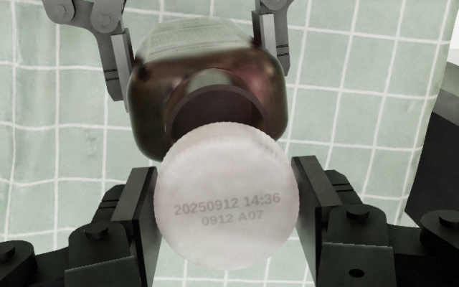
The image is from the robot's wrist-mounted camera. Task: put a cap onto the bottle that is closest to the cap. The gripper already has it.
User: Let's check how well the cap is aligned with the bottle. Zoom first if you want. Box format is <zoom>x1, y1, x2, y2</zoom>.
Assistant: <zoom>60, 17, 330, 287</zoom>
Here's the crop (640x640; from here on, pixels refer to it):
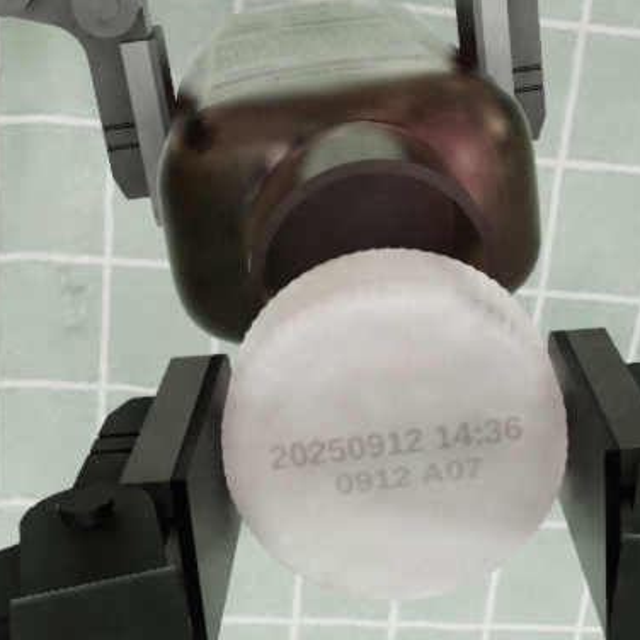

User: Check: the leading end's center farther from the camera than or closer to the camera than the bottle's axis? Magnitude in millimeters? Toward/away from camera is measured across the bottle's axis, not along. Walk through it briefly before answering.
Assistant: Leading end at (392, 402), bottle at (376, 283)
Gap along the axis ≈ 14.3 mm
Pushed straight on, it lands at (380, 360)
Its miss has a component of 75.0 px farther from the camera
Scale that way ≈ 6.76 px/mm
Offset = 75.0 / 6.76 = 11.1 mm
=> 11.1 mm farther

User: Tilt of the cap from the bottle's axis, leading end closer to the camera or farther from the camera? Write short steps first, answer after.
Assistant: If it were straight, the cap would be seen about 25° from end-on
It's seen about 24° from end-on
Its back end leans 25 - 24 = 1° closer to the camera, so its leading end points farther from the camera
=> farther
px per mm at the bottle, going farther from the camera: 6.9
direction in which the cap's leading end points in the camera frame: [-0.03, -0.32, 0.95]
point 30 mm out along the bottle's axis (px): (403, 368)
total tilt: 5 deg
